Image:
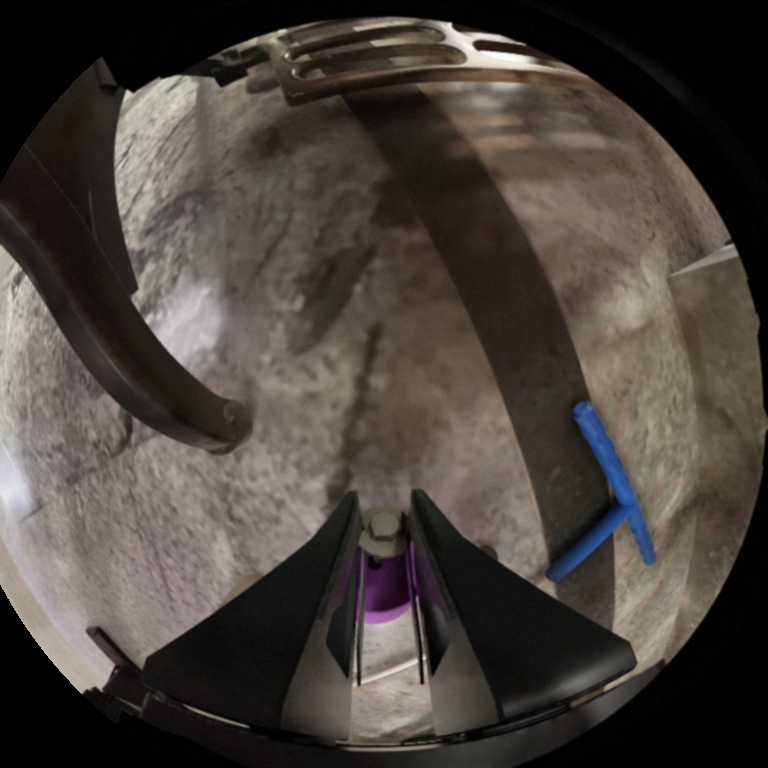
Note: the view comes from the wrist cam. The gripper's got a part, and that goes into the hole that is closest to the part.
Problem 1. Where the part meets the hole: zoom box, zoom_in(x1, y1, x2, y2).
zoom_in(350, 520, 450, 620)
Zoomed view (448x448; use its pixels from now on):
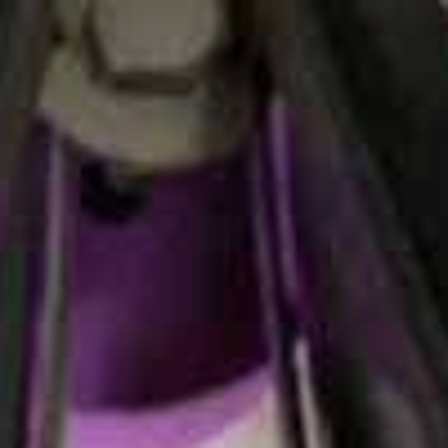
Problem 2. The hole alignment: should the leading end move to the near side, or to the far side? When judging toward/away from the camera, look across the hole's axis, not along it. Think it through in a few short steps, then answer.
Leading end at [133, 166], hole at [111, 188]
Gap along the axis ≈ 1.8 mm
Pushed straight in, it lands at [132, 173]
Its miss has a component of 17.2 px to the far side
Scale that way ≈ 10.21 px/mm
Offset = 17.2 / 10.21 = 1.7 mm
So: Near side
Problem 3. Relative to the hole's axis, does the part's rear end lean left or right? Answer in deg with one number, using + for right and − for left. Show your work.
Leading end at [133, 166]
20 mm back along its center line: [150, 60]
If it were straight, that would be at [148, 64]
The difference has a component of 0.8 px right
At about 13.69 px/mm, that's 0.8 / 13.69 = 0.1 mm
Its rear end leans asin(0.1 / 20) = 0° that way
So: 0
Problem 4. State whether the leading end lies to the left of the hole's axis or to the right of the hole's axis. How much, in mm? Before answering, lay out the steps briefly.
Leading end at [133, 166], hole at [111, 188]
Gap along the axis ≈ 1.8 mm
Pushed straight in, it lands at [132, 173]
Its miss has a component of 18.5 px right
Scale that way ≈ 11.7 px/mm
Offset = 18.5 / 11.7 = 1.6 mm
So: Right, 1.6 mm
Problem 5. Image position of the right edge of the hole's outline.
[151, 193]
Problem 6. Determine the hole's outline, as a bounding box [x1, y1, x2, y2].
[72, 154, 151, 223]
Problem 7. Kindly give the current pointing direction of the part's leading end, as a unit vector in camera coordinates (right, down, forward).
[-0.07, 0.84, 0.54]
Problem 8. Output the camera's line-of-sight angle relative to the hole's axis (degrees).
22°
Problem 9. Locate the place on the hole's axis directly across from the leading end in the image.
[112, 181]
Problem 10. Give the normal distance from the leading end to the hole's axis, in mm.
2.3 mm
